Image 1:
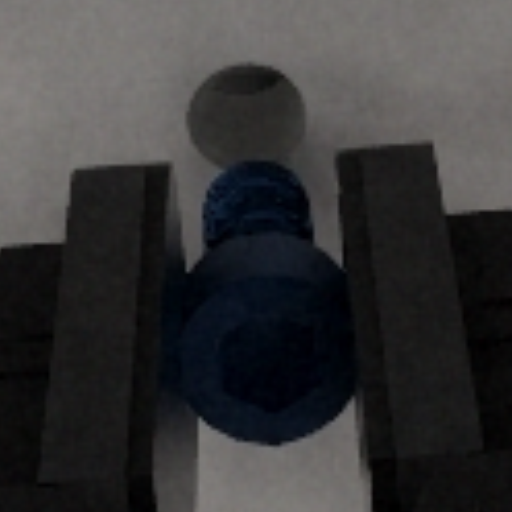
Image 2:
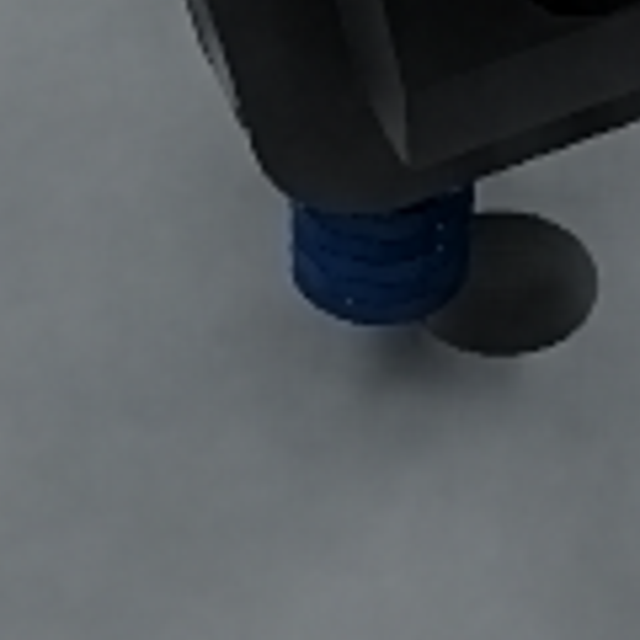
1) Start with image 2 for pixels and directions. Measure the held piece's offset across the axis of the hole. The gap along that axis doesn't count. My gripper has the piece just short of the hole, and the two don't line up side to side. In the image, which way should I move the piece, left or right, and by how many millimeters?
Right, 5.5 mm
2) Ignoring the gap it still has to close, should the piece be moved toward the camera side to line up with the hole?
No
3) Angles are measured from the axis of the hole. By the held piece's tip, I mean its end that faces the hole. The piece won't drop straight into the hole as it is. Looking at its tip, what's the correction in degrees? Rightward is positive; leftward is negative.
+5°
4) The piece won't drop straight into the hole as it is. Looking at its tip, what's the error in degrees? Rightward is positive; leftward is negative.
-5°
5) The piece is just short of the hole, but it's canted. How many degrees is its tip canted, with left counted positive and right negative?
+5°
